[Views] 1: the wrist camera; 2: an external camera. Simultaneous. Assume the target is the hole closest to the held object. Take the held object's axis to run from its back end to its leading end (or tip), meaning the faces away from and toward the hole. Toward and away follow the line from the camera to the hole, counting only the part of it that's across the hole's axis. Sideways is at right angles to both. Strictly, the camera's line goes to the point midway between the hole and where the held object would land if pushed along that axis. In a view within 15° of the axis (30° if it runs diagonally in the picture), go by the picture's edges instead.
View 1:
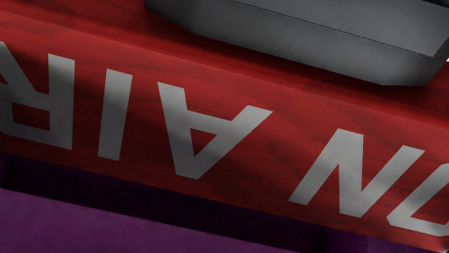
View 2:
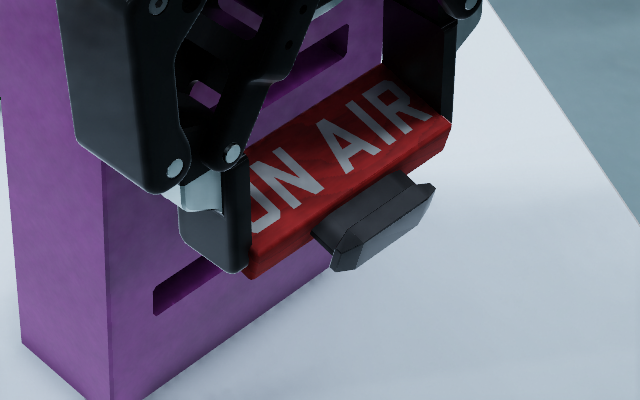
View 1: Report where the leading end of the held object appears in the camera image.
(228, 174)
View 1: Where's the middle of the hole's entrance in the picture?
(182, 193)
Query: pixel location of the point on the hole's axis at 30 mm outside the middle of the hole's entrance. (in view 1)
(215, 116)
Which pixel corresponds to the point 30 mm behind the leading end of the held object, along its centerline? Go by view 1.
(297, 29)
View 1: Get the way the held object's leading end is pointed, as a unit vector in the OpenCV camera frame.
[-0.25, 0.61, 0.75]
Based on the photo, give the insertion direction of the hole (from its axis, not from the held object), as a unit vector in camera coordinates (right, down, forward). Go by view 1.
[-0.22, 0.46, 0.86]
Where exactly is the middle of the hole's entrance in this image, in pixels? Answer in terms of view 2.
(253, 98)
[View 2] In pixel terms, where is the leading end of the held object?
(283, 133)
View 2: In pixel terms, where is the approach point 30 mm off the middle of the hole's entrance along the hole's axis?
(331, 154)
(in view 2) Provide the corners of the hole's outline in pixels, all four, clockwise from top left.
(150, 145), (349, 21), (346, 56), (151, 179)
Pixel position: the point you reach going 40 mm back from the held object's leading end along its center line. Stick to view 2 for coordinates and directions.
(387, 231)
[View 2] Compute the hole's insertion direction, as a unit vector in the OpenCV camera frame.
[-0.71, -0.52, 0.47]
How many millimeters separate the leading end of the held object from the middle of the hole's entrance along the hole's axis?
17.0 mm
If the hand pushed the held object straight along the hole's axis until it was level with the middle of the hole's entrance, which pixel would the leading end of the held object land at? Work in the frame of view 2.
(239, 101)
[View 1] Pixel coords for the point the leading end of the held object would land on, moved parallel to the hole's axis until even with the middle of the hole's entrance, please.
(207, 208)
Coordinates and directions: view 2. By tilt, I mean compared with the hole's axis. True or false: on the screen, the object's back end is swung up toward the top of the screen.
False
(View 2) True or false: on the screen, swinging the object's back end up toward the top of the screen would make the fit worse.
False
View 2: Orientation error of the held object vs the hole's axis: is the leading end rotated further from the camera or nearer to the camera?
Nearer
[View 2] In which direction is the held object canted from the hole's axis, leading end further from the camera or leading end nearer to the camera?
Nearer
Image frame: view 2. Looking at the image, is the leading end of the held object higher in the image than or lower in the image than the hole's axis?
Lower
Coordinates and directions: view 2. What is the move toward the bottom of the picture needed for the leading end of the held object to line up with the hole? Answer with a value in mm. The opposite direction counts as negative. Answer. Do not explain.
-2.9
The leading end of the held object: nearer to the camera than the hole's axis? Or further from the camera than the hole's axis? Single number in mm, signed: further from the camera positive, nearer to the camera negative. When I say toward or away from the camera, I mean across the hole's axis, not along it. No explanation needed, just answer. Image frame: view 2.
-4.6
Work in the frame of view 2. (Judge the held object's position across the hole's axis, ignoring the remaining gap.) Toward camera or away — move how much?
4.6 mm away from the camera.
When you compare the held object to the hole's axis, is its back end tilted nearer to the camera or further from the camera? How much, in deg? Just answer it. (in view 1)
Further, 10°
